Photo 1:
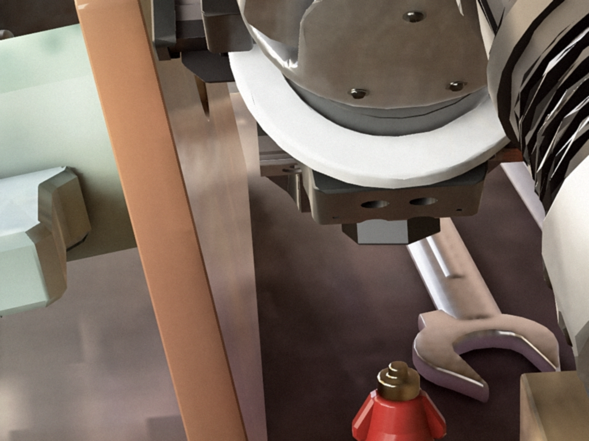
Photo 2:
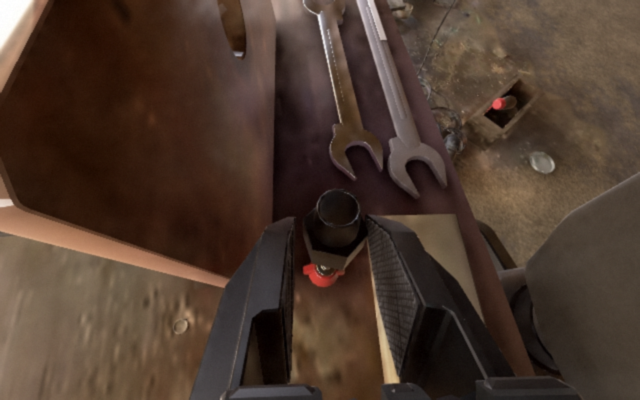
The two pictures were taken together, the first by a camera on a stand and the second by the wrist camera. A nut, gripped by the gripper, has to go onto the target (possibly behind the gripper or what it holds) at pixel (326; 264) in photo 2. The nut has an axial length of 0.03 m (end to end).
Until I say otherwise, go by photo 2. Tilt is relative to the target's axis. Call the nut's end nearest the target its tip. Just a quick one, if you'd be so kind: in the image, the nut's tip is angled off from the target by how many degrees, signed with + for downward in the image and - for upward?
+7°
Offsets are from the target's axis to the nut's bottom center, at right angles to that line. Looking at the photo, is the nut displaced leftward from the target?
Yes
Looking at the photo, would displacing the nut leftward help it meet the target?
No
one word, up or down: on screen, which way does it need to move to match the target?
down
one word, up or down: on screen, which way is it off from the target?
up
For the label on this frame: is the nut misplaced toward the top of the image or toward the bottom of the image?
Top
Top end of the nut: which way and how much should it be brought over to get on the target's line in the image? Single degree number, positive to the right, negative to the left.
2°
